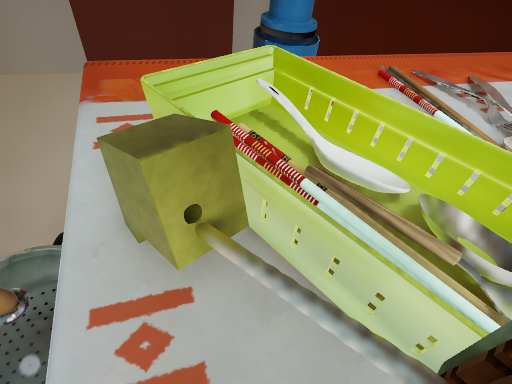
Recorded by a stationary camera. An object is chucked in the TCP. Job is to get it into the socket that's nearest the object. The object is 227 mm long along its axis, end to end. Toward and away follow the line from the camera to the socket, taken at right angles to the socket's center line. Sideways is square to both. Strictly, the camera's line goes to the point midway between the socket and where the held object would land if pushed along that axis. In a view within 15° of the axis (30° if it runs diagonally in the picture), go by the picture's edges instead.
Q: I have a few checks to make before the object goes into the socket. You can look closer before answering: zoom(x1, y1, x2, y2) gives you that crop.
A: zoom(140, 180, 240, 280)
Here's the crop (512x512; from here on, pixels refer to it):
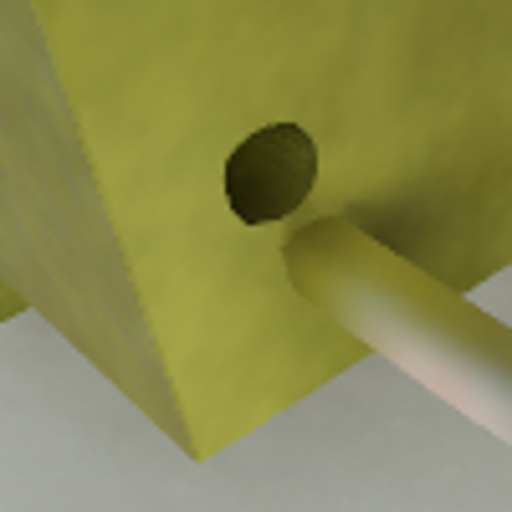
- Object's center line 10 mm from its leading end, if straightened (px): (392, 305)
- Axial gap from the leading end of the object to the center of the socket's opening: 1.4 mm
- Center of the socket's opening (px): (271, 174)
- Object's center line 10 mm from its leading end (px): (392, 306)
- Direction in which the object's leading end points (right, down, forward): [-0.67, -0.29, 0.69]
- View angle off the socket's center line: 38 degrees
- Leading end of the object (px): (311, 250)
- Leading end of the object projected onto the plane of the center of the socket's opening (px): (301, 243)

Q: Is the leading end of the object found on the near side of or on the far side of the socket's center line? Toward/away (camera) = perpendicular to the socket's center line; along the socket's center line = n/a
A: Far side

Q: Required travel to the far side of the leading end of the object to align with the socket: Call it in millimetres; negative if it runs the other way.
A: -5.8

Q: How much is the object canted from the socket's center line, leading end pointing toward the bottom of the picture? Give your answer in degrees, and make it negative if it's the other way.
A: 0
